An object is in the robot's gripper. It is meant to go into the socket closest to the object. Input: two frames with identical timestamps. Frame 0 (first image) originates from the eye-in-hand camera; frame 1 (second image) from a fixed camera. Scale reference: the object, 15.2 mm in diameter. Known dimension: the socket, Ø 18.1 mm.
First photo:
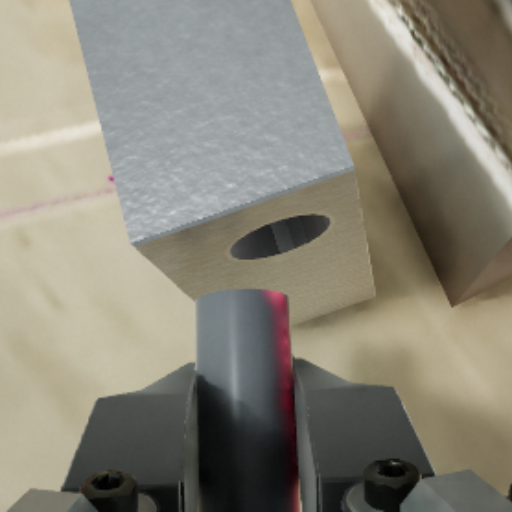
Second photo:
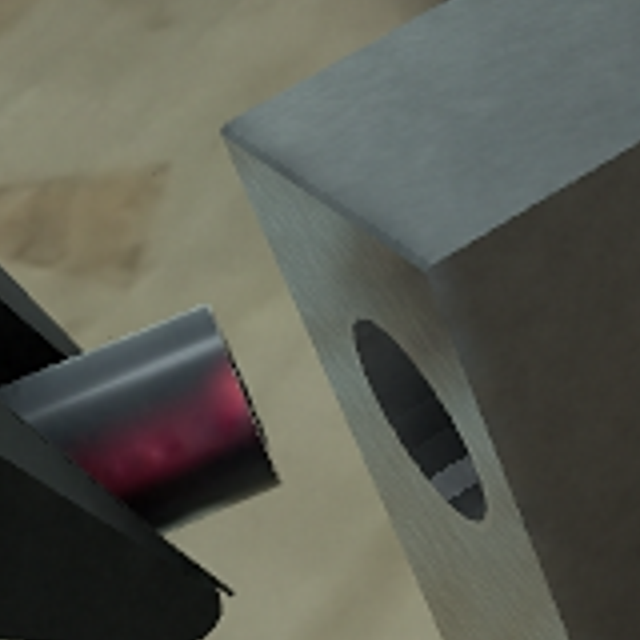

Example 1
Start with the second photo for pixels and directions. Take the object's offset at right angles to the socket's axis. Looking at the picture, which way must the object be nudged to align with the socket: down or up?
Down
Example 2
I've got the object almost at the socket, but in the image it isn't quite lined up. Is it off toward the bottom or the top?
top
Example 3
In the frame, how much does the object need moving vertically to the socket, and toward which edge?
9 mm, toward the bottom edge
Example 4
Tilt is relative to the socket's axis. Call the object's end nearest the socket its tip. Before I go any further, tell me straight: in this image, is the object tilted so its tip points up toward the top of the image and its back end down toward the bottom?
No
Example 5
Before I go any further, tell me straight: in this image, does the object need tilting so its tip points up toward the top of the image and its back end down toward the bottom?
Yes
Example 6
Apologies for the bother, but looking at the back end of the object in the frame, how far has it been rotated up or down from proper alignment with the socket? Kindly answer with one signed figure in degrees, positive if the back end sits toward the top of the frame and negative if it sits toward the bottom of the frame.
+8.9°
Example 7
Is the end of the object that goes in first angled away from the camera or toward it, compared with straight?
toward
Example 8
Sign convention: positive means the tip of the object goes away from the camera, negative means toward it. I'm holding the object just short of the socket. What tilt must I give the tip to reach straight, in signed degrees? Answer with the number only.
11.6
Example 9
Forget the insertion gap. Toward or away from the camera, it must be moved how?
Toward the camera
